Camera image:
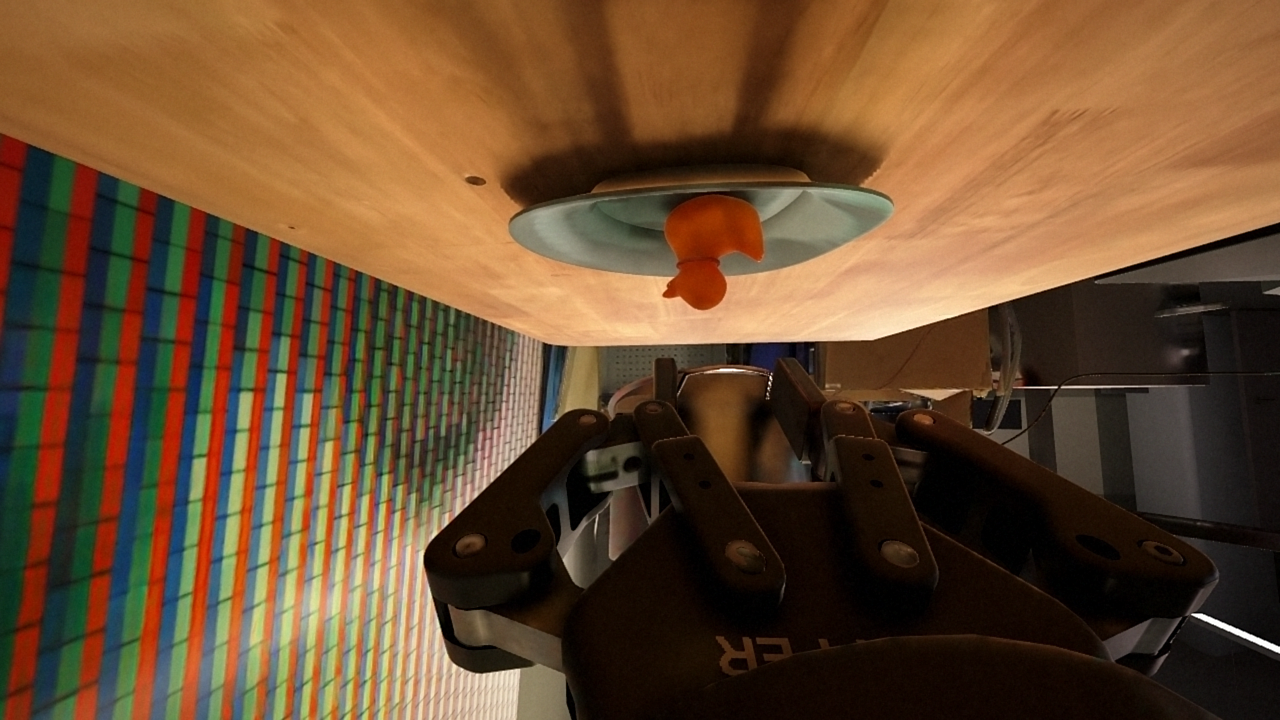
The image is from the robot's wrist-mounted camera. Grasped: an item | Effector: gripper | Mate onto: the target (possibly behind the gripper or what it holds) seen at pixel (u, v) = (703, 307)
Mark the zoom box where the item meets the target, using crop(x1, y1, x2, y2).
crop(570, 260, 850, 540)
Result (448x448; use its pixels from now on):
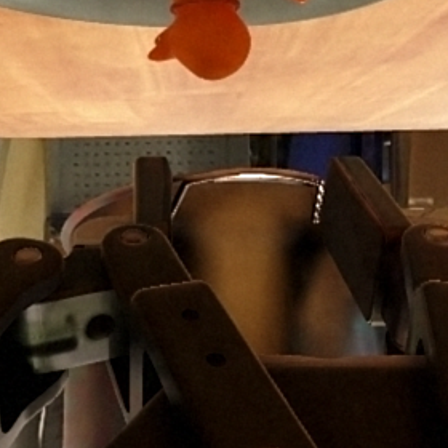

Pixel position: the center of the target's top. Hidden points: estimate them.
(213, 76)

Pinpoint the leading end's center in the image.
(217, 237)

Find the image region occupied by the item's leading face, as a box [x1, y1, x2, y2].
[61, 167, 381, 284]

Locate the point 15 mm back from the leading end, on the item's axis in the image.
(220, 284)

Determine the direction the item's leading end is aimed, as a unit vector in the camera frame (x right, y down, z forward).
[0.00, -0.89, 0.45]

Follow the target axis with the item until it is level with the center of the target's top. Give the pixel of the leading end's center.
(214, 77)

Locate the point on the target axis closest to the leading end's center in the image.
(217, 237)

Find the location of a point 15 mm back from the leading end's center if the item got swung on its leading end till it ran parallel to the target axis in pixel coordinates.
(218, 286)

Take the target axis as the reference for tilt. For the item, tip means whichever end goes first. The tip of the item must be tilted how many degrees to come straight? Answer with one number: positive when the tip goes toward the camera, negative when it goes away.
+22°

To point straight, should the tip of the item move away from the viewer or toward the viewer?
toward

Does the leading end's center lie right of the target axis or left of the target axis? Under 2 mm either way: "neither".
neither

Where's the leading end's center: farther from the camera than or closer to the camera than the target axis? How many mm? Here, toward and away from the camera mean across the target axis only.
Unclear from this view: somewhere between 4.0 mm closer and 8.0 mm farther. I'd look again from closer, or from another side.
